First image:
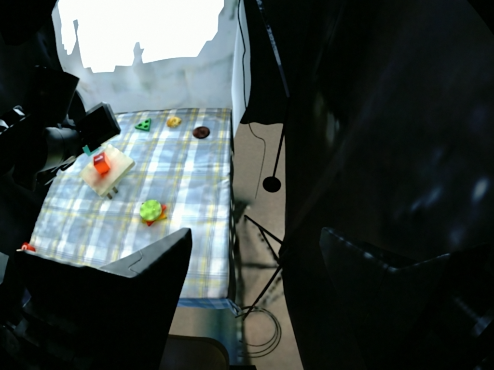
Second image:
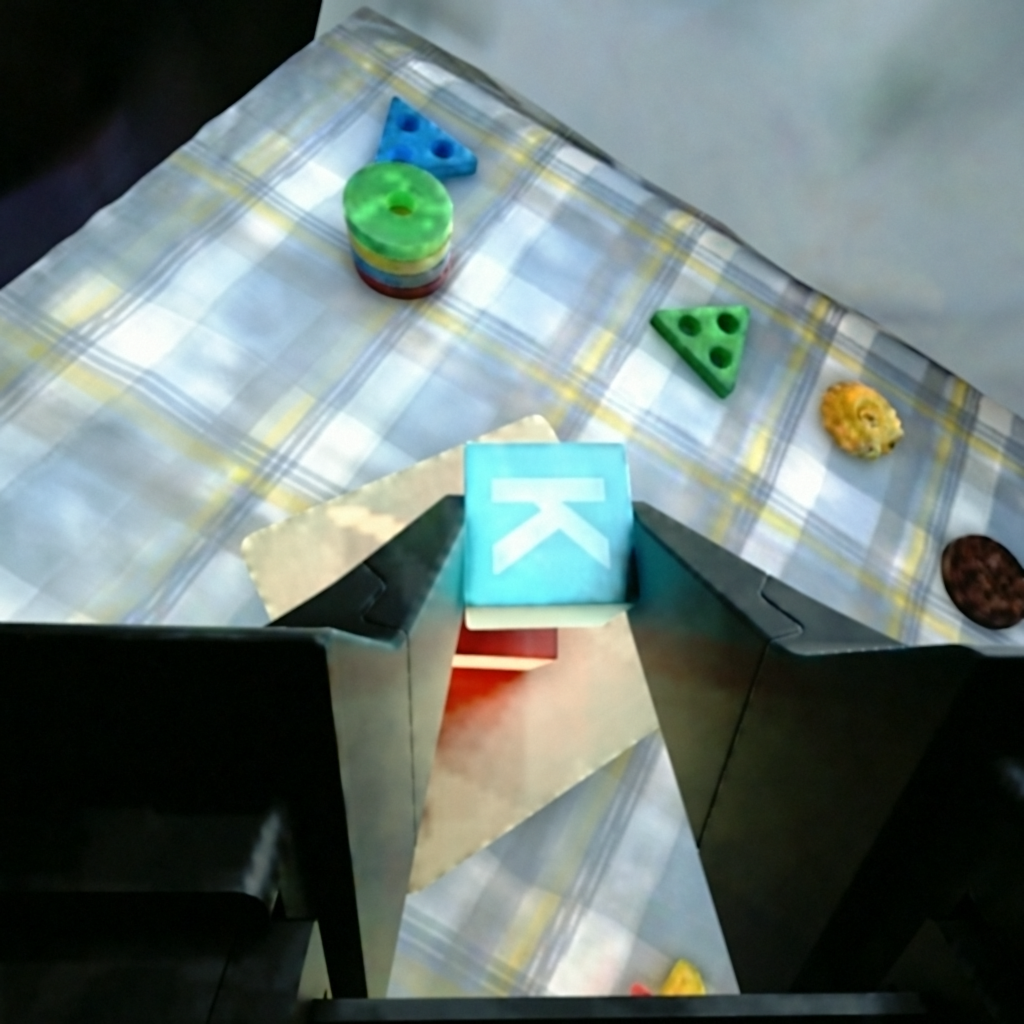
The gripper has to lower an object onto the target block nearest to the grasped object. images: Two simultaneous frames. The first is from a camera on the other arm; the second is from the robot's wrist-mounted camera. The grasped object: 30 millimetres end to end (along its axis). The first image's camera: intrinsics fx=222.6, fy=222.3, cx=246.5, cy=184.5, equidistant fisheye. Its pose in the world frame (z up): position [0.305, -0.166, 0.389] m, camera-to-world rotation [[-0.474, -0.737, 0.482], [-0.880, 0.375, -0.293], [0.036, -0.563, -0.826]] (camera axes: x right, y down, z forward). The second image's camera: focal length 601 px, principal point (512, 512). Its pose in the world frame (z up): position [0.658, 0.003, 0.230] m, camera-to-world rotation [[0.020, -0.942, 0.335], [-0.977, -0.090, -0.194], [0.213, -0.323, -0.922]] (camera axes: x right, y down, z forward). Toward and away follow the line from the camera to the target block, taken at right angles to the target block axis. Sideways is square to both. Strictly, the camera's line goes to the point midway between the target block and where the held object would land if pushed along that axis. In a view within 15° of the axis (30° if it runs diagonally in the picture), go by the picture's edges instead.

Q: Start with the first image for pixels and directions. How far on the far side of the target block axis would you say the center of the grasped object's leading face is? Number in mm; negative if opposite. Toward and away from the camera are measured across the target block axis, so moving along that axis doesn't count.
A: 3.0
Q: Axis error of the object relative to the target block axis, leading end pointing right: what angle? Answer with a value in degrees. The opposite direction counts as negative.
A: 9
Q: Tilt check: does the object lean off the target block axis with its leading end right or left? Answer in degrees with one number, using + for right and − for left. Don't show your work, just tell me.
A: 9
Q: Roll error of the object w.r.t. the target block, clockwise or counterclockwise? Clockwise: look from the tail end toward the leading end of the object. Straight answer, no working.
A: Counterclockwise
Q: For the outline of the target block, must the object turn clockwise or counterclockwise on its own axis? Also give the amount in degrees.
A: Clockwise, 3°
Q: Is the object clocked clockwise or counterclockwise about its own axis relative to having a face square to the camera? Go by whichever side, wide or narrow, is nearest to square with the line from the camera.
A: Clockwise
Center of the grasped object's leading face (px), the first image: (93, 148)
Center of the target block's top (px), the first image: (98, 158)
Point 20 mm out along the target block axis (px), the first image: (94, 152)
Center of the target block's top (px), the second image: (503, 599)
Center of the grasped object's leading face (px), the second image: (533, 560)
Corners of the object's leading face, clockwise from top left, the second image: (466, 497), (594, 496), (603, 626), (466, 629)
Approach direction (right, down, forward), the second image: [-0.21, 0.32, 0.92]
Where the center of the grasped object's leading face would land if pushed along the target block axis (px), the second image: (507, 586)
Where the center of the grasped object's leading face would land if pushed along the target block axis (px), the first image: (99, 157)
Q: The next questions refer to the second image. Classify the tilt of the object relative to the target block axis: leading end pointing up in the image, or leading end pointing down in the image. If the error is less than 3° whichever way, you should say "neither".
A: neither
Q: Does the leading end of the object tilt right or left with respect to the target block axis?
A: Right
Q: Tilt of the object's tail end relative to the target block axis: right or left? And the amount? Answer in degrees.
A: Left, 9°
